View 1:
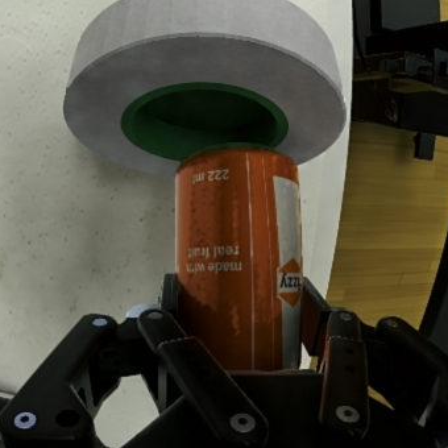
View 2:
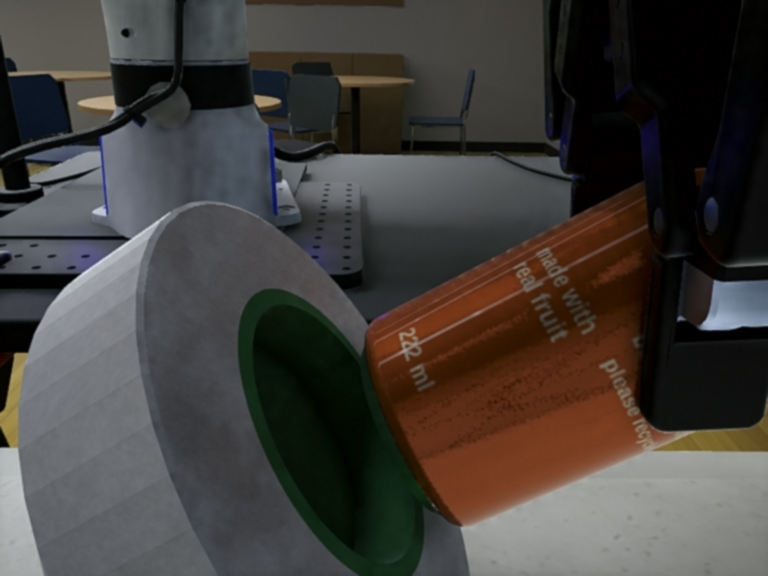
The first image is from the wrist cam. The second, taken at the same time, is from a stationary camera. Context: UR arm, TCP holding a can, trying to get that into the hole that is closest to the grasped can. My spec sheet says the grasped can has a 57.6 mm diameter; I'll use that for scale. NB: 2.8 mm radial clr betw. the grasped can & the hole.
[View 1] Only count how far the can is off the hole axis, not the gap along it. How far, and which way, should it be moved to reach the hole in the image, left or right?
15 mm left

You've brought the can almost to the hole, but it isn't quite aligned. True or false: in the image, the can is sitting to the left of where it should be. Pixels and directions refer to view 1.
False

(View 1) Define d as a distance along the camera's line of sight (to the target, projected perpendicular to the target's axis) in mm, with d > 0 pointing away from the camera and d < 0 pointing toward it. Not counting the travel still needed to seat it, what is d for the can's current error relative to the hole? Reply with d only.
20

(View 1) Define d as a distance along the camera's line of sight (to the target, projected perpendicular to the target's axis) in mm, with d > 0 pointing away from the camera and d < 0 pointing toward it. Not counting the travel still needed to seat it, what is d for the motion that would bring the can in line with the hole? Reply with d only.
-20

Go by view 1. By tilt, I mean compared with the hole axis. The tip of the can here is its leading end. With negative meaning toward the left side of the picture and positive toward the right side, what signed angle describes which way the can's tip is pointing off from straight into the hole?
-1.6°

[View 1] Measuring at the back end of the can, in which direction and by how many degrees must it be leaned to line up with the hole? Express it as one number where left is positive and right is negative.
+1.6°

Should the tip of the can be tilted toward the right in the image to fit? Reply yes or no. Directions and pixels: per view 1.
yes

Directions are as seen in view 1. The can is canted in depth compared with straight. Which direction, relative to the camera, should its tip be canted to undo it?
Away from the camera

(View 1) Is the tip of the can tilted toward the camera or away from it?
toward

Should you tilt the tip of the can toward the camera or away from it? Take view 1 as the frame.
away
